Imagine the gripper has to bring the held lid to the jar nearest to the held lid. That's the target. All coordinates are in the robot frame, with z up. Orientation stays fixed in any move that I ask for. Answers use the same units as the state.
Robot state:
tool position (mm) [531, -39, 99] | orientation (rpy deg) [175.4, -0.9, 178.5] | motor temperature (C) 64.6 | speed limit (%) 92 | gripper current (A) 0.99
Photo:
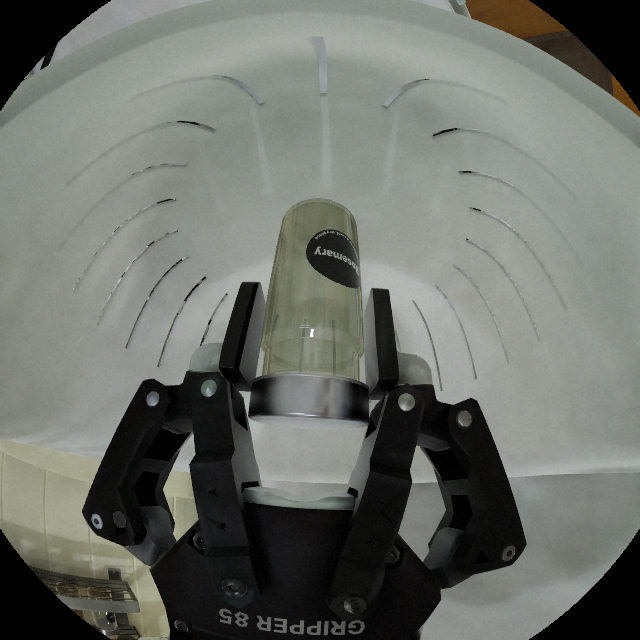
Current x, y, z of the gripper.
[531, -39, 99]

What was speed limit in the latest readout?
92%
